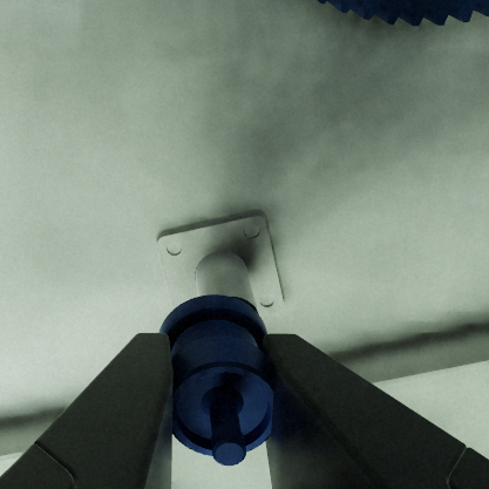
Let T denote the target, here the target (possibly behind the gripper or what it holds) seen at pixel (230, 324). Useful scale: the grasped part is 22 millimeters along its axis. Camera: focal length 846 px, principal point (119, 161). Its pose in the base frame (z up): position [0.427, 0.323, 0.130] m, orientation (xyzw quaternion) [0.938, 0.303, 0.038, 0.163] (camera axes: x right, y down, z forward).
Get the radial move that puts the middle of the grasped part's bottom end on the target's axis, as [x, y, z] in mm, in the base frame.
[3.3, 0.8, 0.0]
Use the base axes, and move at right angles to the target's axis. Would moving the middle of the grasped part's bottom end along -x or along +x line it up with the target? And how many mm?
3.3 mm +x
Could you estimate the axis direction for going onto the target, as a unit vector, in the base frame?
[0.00, 0.00, -1.00]
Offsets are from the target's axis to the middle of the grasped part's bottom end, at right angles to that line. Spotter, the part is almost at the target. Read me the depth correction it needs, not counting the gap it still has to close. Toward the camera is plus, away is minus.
-1.8 mm
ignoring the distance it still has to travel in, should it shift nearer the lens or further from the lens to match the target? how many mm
further from the lens, 1.8 mm
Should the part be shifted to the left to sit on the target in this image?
No
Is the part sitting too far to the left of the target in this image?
Yes
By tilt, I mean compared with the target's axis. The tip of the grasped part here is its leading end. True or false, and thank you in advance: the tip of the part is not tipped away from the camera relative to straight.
True
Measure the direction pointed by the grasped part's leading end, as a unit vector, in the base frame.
[-0.02, 0.02, -1.00]
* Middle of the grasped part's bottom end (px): (212, 340)
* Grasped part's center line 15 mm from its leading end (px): (222, 410)
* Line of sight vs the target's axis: 31°
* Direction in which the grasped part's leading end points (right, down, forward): [0.02, -0.35, 0.94]
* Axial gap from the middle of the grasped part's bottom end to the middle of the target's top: 6.5 mm
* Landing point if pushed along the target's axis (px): (208, 316)
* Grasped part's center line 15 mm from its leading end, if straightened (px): (222, 408)
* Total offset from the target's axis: 3.4 mm
